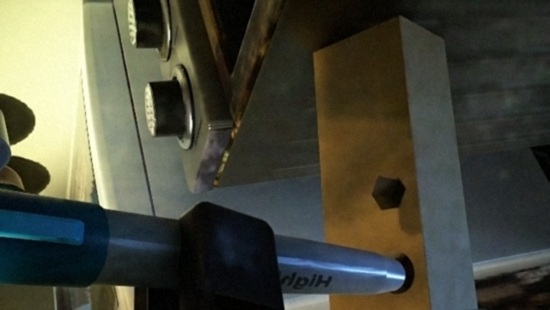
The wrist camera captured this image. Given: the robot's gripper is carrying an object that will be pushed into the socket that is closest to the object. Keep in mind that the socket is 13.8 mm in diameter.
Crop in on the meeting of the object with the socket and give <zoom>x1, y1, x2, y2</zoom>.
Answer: <zoom>300, 90, 520, 310</zoom>
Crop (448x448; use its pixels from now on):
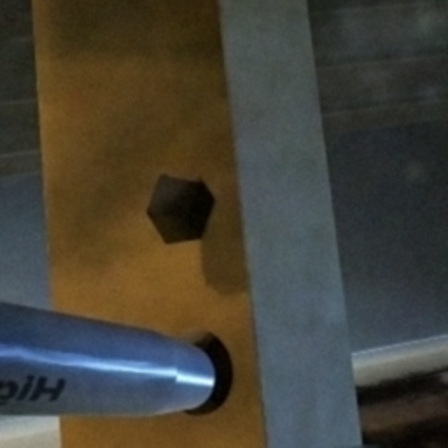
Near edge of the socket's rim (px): (233, 371)
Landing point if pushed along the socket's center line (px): (234, 376)
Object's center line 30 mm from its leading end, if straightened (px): (60, 378)
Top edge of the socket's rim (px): (193, 327)
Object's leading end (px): (189, 376)
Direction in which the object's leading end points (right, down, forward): [0.72, 0.20, 0.67]
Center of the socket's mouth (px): (195, 371)
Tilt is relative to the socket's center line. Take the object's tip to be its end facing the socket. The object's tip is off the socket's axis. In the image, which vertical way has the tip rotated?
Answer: Down
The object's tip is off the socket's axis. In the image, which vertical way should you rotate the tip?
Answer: Up
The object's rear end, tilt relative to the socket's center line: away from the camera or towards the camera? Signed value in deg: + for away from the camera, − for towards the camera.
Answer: 1
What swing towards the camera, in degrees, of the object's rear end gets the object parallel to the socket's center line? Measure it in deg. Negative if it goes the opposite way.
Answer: 1
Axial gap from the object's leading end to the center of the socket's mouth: 12.6 mm
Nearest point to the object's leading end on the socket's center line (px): (149, 371)
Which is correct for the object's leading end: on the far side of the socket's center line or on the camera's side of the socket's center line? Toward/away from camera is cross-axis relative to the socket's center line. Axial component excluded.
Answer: Camera's side
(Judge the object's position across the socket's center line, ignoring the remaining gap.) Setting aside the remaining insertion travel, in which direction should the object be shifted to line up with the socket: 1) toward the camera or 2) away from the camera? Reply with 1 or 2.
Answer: 2
